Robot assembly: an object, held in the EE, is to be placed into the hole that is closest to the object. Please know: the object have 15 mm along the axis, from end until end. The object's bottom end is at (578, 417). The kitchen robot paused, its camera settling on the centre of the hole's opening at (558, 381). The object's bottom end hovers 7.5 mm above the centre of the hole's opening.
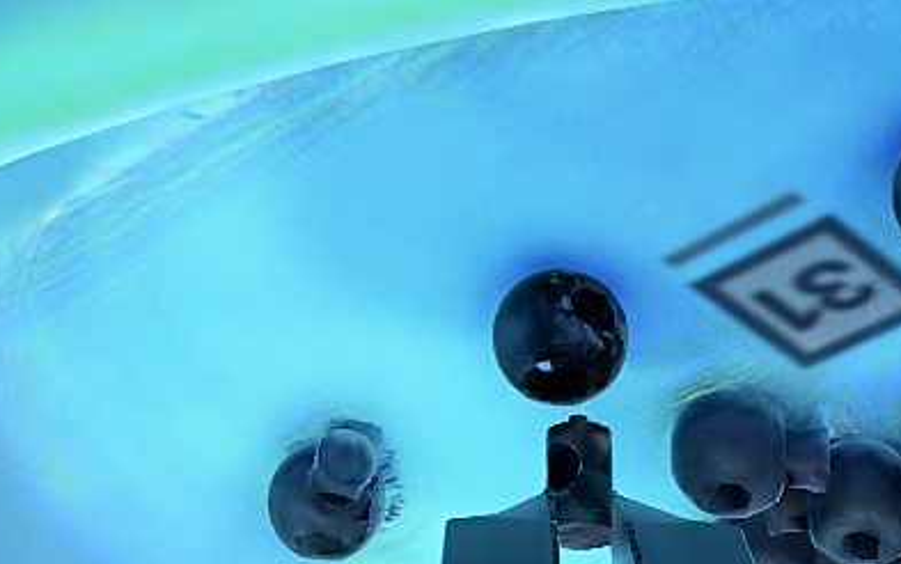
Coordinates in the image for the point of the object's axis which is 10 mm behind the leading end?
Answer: (579, 494)

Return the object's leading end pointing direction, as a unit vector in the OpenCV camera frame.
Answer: [0.03, -0.81, 0.58]

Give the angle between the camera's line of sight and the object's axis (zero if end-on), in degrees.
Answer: 66

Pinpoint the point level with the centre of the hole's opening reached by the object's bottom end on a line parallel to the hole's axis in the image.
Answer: (579, 367)

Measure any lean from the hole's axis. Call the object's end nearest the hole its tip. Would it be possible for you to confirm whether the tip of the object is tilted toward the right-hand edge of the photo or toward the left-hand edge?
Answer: It is tilted toward the left-hand edge.

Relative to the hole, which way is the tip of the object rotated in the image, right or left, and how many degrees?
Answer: Left, 2 degrees

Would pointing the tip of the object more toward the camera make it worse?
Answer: Yes

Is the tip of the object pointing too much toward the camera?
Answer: Yes

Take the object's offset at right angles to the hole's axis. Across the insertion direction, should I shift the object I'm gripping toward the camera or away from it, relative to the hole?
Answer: I should shift it away from the camera.

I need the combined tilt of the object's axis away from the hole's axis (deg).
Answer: 9
